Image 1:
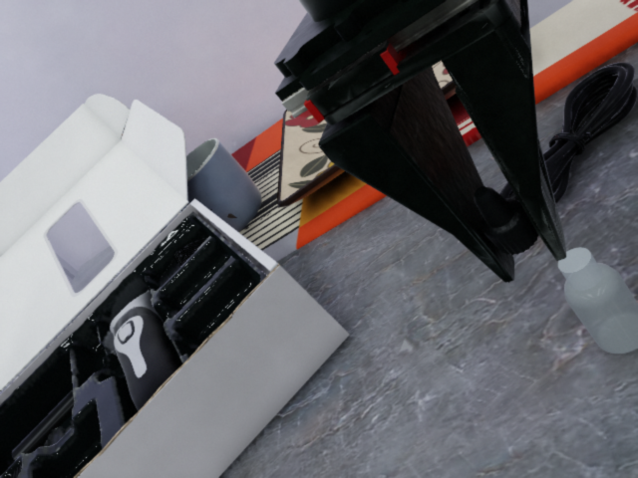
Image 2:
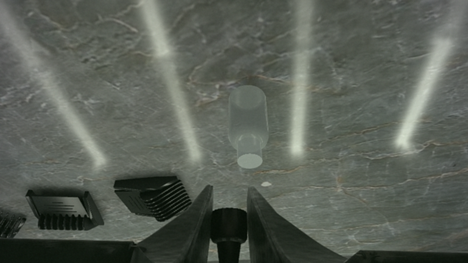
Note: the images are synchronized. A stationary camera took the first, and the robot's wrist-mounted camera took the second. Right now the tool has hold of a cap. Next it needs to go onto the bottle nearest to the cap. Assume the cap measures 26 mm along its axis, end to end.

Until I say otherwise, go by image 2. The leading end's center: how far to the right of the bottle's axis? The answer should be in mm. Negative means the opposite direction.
-9.5
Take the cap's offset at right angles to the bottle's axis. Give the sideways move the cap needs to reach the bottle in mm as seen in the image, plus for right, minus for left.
+9.5 mm
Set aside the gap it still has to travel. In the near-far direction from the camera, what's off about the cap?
It's too far from the camera.
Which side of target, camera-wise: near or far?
Far.
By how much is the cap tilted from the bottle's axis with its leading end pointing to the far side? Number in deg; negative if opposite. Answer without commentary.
-11
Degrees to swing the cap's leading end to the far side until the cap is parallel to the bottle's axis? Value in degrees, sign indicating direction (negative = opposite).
11
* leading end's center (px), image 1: [518, 235]
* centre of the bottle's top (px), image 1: [574, 260]
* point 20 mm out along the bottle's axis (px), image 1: [548, 221]
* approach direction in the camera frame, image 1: [0.61, 0.66, 0.43]
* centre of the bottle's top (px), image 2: [249, 161]
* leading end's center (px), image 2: [229, 212]
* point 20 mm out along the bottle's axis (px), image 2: [251, 199]
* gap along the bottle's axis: 23.4 mm
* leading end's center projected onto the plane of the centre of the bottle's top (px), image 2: [229, 167]
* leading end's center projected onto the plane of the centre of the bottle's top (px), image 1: [549, 279]
